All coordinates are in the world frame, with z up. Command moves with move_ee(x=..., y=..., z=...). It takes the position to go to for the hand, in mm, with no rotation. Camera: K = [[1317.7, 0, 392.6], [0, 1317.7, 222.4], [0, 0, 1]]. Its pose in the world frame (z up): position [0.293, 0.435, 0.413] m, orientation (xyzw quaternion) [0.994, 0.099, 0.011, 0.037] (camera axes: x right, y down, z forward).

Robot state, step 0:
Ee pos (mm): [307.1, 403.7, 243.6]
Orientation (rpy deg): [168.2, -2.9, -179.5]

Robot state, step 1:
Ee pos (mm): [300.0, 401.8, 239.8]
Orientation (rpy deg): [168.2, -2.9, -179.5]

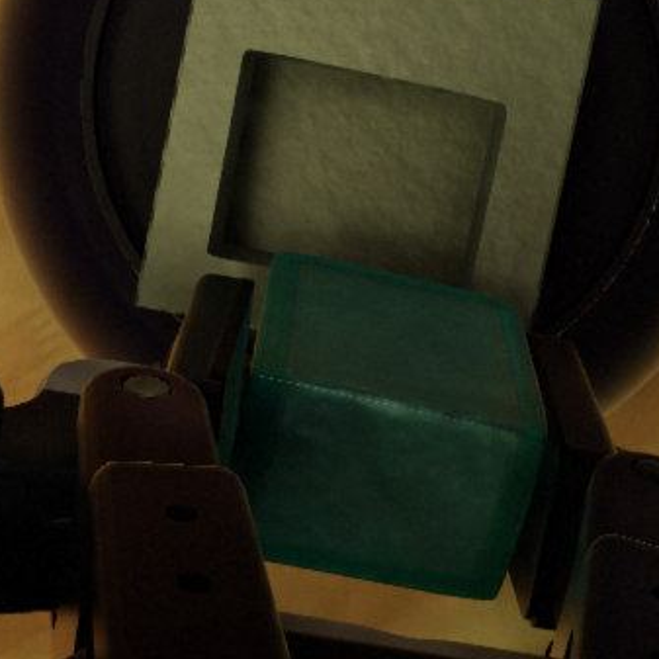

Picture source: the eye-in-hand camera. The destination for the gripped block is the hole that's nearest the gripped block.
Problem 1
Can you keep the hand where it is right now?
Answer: move_ee(x=300.0, y=401.8, z=239.8)
